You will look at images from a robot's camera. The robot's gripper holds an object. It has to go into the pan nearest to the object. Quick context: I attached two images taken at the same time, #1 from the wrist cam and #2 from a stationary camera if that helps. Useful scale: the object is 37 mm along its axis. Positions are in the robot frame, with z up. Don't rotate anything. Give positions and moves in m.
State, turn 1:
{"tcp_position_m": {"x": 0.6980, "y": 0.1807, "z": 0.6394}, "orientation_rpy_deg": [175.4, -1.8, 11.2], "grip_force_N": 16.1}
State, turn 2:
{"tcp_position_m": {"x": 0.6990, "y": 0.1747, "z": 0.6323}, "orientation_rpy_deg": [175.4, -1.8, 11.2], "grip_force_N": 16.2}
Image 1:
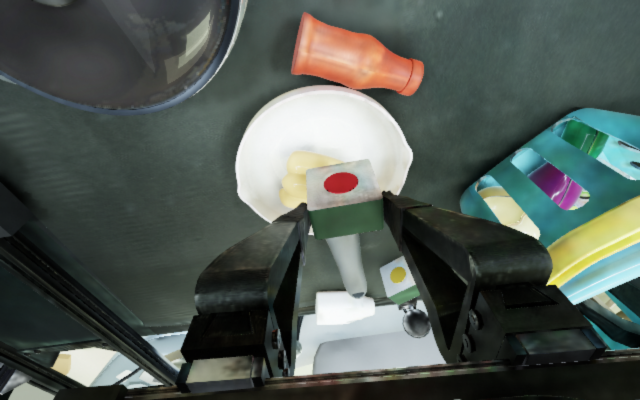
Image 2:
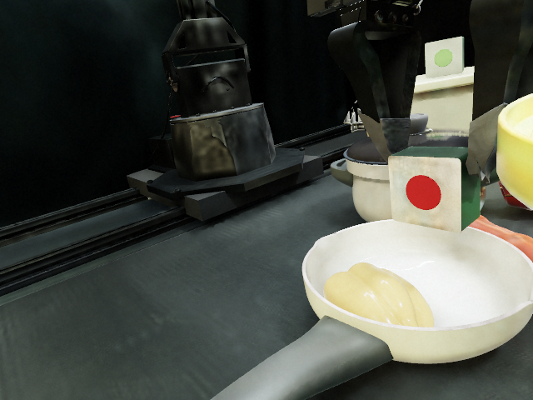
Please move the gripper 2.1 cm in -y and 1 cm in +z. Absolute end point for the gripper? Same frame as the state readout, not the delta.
{"x": 0.6990, "y": 0.1537, "z": 0.6423}

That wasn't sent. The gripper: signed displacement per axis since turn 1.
{"x": 0.0010, "y": -0.0060, "z": -0.0071}

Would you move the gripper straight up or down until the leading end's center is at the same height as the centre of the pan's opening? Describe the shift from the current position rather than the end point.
{"x": 0.0000, "y": 0.0000, "z": -0.0225}
